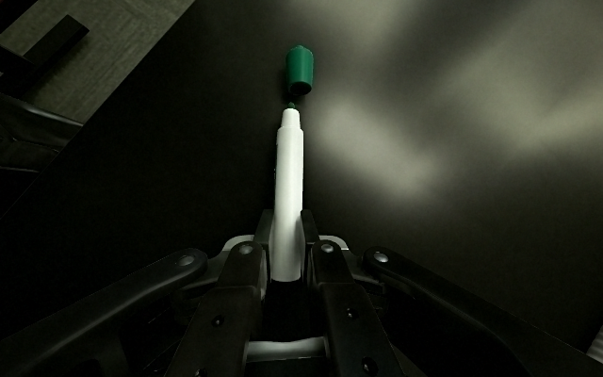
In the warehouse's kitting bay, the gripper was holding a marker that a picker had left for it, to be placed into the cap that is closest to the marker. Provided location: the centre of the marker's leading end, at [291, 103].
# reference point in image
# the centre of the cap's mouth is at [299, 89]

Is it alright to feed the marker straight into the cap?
Not yet. Tilt the marker's back end 6 deg further from the camera, pivoting on its leading end. Shift the marker 5.4 mm to the right. Then guide it straight in.
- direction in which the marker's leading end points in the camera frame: [0.02, -0.99, 0.16]
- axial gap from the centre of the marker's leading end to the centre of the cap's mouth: 10.3 mm
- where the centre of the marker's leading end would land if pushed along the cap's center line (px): [291, 89]
